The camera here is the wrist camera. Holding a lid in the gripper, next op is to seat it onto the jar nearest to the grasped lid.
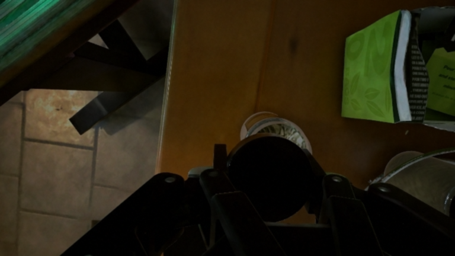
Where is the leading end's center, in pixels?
(264, 173)
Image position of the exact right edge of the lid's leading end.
(305, 172)
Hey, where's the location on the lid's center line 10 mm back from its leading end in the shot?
(268, 179)
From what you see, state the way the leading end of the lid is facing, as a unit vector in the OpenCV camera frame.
[-0.07, -0.13, 0.99]
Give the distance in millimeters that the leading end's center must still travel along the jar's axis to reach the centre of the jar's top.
Unclear when looking along the axis: roughly 20 to 40 mm. A look from the side would settle it.
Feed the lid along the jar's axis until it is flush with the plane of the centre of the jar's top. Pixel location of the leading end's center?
(259, 159)
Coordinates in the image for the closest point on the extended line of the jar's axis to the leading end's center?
(285, 164)
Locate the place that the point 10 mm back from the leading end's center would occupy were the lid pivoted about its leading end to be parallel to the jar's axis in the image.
(266, 179)
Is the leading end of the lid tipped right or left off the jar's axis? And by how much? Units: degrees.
6° left
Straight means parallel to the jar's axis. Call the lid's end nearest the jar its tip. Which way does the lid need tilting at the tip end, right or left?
Right
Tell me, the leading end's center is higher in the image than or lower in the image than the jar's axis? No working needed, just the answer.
Lower
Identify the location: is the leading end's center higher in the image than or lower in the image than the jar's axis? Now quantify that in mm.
5.0 mm lower
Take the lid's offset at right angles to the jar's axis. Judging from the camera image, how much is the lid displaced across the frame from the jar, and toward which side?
11.0 mm toward the left
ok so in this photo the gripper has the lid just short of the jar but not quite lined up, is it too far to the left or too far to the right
too far to the left
